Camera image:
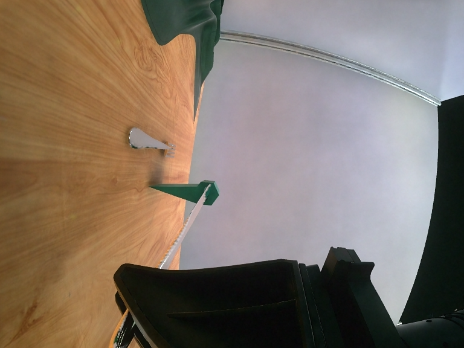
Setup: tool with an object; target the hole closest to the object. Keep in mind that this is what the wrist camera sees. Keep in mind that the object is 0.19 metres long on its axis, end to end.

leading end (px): [210, 185]
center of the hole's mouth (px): [206, 193]
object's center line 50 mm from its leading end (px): [199, 205]
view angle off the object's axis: 23°
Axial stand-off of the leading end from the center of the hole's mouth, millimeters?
Can't tell exactly when looking along the axis: roughly 0 to 22 mm. A side view would settle it.
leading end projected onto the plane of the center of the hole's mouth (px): [211, 185]
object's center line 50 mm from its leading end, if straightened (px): [208, 189]
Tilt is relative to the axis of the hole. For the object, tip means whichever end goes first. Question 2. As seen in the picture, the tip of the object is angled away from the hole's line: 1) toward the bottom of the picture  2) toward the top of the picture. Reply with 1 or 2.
2
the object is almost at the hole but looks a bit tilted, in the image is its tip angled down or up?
its tip is angled up.
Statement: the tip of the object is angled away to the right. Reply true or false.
true
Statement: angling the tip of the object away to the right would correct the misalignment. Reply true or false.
false
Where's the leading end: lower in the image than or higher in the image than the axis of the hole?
higher
